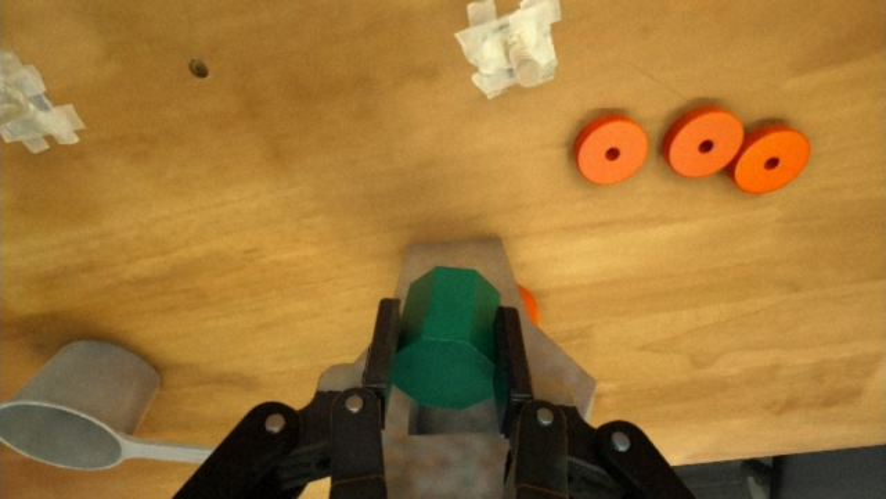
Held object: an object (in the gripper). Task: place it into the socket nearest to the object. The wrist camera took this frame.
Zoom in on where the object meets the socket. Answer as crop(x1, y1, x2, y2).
crop(350, 260, 560, 470)
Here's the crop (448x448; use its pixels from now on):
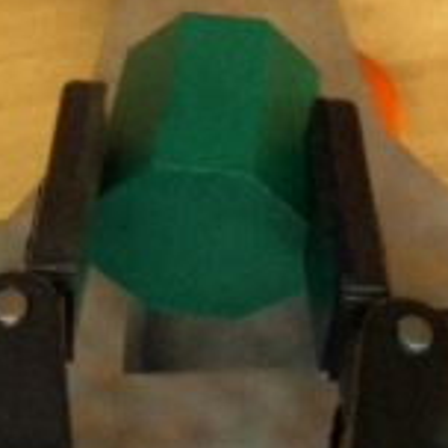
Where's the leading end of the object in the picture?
(206, 228)
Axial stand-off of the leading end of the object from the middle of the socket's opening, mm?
14 mm
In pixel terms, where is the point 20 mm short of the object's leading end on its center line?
(209, 156)
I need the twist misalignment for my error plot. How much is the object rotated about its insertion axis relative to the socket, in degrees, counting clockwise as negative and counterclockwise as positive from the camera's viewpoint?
-6°
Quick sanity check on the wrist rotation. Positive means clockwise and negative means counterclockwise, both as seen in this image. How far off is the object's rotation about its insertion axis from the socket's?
6°
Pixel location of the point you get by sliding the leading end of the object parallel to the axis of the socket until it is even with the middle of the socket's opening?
(211, 272)
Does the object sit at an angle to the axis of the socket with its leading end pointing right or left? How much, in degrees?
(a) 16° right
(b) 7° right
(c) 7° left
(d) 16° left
c
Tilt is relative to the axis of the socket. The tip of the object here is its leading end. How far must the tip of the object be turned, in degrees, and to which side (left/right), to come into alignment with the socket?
7 degrees, right
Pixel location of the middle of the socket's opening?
(229, 272)
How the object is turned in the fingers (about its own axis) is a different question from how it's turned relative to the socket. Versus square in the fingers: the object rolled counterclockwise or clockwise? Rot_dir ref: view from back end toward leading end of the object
Clockwise
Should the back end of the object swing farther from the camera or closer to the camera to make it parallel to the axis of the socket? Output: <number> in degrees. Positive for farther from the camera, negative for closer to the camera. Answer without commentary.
1
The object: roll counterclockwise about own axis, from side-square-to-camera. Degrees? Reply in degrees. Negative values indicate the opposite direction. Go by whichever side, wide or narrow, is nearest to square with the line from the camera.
-4
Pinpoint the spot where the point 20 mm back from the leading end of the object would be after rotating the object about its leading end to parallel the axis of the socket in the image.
(196, 156)
